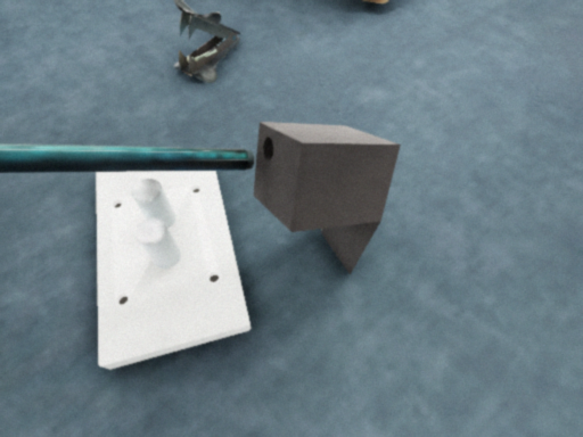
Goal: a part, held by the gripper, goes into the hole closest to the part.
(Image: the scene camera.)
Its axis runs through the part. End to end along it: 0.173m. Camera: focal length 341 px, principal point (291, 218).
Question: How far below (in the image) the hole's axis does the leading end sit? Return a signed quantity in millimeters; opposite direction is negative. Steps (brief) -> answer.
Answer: Leading end at (251, 159), hole at (268, 149)
Gap along the axis ≈ 3.1 mm
Pushed straight in, it lands at (260, 159)
Its miss has a component of 10.4 px down in the image
Scale that way ≈ 2.99 px/mm
Offset = 10.4 / 2.99 = 3.5 mm
So: +3.5
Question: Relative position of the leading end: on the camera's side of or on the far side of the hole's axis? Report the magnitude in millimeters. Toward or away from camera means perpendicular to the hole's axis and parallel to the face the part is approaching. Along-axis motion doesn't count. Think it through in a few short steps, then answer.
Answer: Leading end at (251, 159), hole at (268, 149)
Gap along the axis ≈ 3.1 mm
Pushed straight in, it lands at (260, 159)
Its miss has a component of 8.3 px away from the camera
Scale that way ≈ 1.21 px/mm
Offset = 8.3 / 1.21 = 6.9 mm
So: 6.9 mm to the far side
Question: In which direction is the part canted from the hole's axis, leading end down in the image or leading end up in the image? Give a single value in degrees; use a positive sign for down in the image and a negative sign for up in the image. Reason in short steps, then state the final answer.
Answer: Leading end at (251, 159)
50 mm back along its center line: (83, 158)
If it were straight, that would be at (83, 161)
The difference has a component of 2.6 px up in the image
At about 3.71 px/mm, that's 2.6 / 3.71 = 0.7 mm
Its back end leans asin(0.7 / 50) = 1° that way, so its leading end points down in the image
So: +1
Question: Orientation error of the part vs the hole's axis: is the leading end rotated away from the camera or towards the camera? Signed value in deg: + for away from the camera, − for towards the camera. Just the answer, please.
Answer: +1
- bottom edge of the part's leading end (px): (252, 169)
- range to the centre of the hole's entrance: 11.5 cm
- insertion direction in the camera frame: [0.88, -0.09, 0.47]
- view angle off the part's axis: 67°
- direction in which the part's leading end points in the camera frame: [0.87, -0.08, 0.49]
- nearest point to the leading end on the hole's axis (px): (259, 149)
